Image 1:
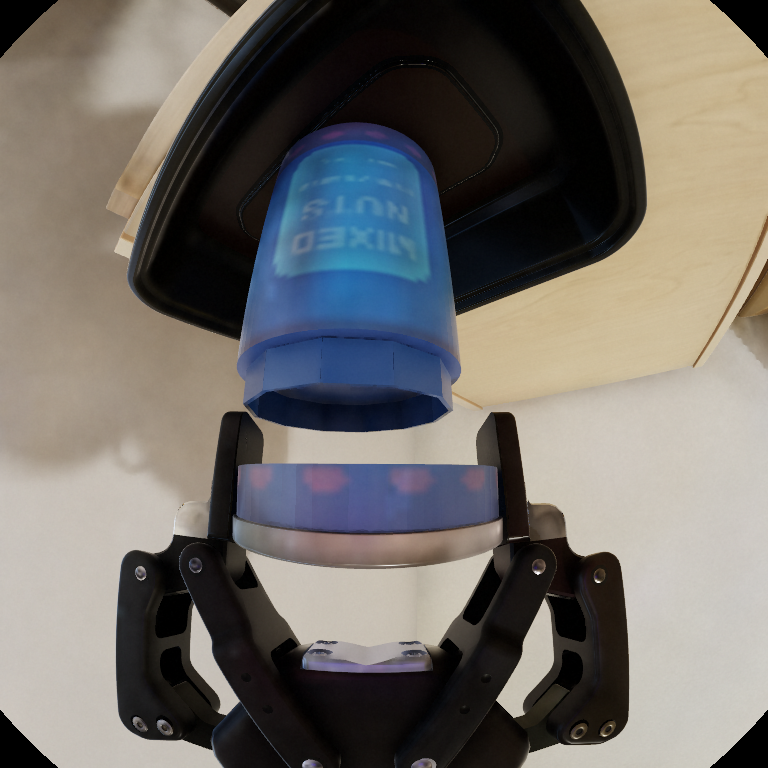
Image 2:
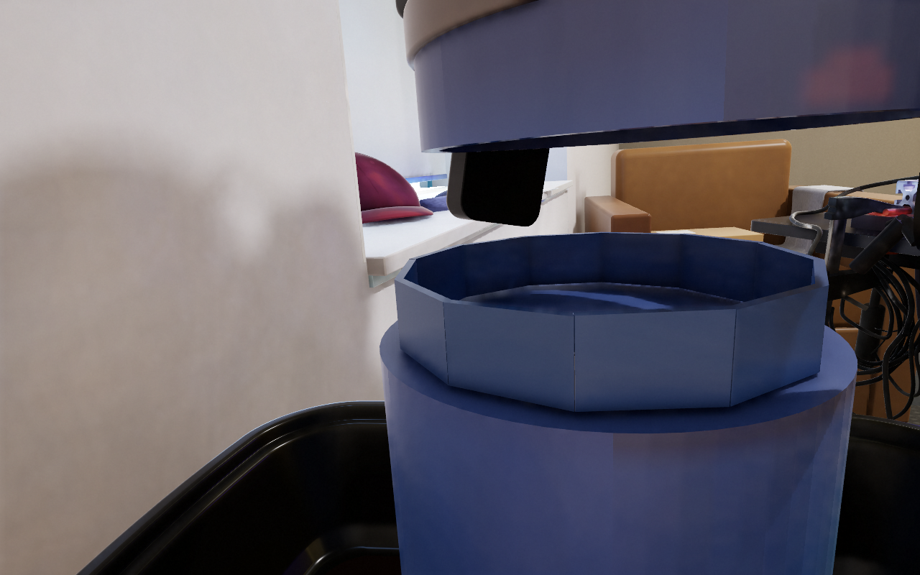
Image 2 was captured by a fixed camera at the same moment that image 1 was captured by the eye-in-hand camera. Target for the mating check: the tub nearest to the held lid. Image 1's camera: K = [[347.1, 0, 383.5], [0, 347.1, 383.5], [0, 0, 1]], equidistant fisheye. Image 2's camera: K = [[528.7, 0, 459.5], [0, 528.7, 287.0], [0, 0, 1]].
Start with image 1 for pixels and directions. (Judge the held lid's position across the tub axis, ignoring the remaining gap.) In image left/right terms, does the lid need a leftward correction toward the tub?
Yes
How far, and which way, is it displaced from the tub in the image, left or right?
6 mm right
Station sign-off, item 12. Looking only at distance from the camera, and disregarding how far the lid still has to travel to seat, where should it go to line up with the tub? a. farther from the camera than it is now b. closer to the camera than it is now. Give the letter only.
a
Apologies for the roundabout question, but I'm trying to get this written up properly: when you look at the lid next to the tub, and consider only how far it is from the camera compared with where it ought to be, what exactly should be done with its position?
Move it farther from the camera
